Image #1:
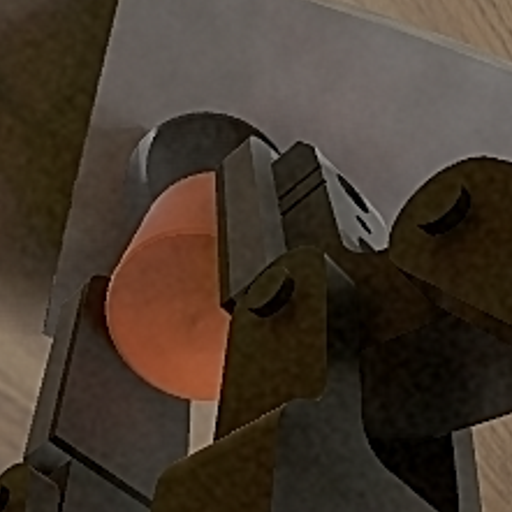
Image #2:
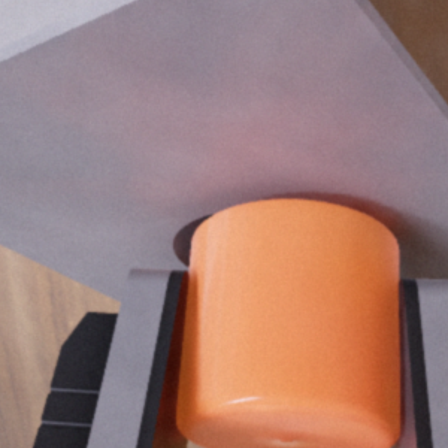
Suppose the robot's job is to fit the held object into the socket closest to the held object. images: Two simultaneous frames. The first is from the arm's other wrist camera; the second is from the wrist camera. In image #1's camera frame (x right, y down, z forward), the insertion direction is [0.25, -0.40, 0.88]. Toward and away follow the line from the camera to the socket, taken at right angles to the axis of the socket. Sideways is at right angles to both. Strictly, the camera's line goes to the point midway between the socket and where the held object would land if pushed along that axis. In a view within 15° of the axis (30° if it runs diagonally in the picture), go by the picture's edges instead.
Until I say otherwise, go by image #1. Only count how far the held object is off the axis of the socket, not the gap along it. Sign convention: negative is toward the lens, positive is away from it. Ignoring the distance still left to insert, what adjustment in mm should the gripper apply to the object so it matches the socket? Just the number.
-5.8
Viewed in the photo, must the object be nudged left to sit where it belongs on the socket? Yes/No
Yes
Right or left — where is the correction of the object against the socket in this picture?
Left
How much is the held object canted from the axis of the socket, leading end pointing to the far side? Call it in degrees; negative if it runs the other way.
-1
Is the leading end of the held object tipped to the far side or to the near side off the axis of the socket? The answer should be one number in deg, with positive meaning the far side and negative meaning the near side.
-1
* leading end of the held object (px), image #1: [222, 252]
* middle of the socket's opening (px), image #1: [207, 198]
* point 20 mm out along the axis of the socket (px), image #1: [181, 238]
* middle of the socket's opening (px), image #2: [272, 254]
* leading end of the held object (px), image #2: [294, 251]
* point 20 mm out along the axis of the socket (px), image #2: [264, 392]
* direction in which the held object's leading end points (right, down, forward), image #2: [0.06, -0.87, 0.49]
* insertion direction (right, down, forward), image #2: [0.06, -0.90, 0.44]
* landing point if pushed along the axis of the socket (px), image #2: [295, 231]
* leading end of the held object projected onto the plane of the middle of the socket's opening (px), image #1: [225, 246]
